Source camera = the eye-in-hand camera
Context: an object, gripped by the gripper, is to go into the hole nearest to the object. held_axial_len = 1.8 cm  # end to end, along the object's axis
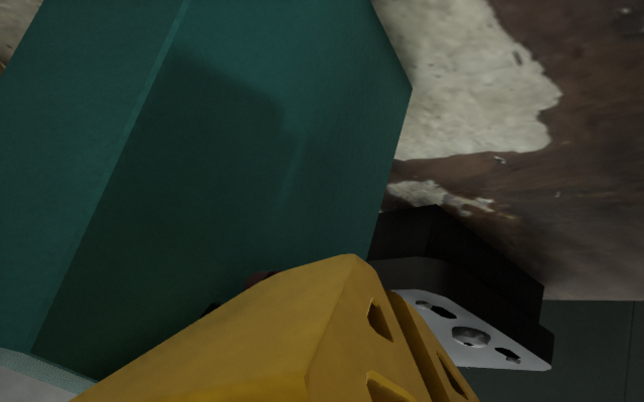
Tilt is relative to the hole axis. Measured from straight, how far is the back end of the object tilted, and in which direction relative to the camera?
9°, toward the camera
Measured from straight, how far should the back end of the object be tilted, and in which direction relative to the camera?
9°, away from the camera
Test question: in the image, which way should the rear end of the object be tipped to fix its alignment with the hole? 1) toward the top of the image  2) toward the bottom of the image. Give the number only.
2
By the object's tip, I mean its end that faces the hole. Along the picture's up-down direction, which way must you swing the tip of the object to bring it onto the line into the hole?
Upward
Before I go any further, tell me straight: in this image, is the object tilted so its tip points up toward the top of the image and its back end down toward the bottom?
No
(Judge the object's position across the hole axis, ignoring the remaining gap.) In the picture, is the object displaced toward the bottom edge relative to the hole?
No
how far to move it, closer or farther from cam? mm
closer, 0.8 mm
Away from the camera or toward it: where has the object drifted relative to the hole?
Away from it
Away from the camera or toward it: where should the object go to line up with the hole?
Toward it
